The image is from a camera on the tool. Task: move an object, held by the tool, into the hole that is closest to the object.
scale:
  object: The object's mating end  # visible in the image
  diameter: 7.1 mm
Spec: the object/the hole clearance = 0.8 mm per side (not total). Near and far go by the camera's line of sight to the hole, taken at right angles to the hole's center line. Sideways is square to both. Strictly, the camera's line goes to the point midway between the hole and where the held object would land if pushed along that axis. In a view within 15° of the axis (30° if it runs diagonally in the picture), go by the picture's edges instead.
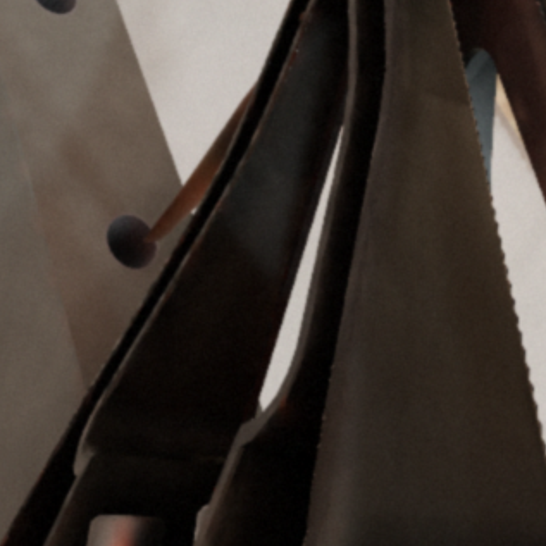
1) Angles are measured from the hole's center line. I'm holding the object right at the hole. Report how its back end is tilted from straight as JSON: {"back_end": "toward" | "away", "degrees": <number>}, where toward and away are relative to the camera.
{"back_end": "toward", "degrees": 9}

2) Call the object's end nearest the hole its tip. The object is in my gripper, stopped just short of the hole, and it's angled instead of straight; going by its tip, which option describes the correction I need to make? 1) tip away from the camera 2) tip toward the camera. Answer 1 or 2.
2

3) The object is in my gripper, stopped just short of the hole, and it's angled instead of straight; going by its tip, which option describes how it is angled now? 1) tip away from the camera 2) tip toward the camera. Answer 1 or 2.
1

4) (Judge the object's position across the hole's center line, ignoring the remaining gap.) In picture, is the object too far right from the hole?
Yes
